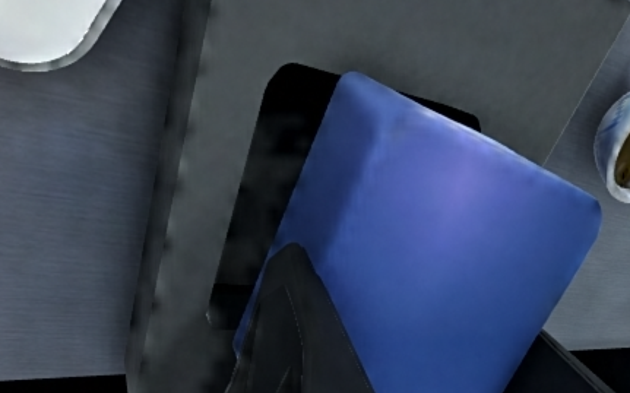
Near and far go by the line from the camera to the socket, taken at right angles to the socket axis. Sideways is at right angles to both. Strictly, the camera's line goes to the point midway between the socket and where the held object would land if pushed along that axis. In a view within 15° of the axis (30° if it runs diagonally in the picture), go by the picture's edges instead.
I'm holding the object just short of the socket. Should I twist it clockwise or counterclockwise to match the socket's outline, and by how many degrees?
Counterclockwise, 9 degrees.
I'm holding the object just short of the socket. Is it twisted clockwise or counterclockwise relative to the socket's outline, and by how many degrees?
Clockwise, 9 degrees.
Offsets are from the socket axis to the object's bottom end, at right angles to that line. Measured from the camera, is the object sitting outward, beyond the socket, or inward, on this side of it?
Outward
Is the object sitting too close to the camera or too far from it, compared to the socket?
Too far
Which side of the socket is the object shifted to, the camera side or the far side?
The far side, 4 mm.
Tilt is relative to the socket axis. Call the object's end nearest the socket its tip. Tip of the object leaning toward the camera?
No
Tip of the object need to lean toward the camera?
Yes
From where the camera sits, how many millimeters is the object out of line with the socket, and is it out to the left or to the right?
5 mm, to the right
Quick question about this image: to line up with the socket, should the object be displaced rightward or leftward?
It should be displaced leftward.
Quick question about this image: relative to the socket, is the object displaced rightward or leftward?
It's displaced rightward.
